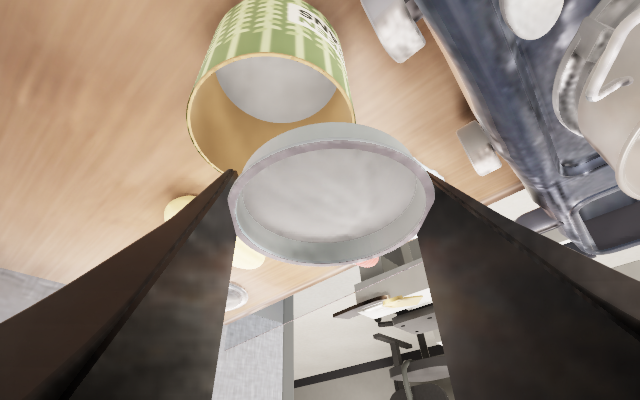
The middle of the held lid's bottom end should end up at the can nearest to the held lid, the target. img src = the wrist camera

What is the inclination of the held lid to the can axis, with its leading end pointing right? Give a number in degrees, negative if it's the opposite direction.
1

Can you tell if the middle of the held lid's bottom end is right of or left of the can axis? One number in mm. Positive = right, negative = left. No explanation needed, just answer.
19

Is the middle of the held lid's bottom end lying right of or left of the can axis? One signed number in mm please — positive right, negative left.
19

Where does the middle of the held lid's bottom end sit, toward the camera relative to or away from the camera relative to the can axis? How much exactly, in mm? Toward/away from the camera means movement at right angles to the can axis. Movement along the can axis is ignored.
3 mm away

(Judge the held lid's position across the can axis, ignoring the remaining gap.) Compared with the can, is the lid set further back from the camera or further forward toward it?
Further back

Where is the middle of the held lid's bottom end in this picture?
(329, 193)

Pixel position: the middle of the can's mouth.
(273, 134)

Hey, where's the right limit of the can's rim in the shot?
(352, 133)

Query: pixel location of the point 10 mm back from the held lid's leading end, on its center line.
(331, 217)

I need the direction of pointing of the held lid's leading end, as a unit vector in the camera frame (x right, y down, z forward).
[-0.05, -0.78, 0.63]

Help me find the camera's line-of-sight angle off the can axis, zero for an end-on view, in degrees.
39

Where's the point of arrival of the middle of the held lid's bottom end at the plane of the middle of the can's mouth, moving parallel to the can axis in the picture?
(323, 139)

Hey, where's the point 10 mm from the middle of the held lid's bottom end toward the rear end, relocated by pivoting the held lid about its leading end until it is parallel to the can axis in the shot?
(331, 217)

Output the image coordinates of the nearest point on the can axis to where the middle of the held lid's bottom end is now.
(270, 189)

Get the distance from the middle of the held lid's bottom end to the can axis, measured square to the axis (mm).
19
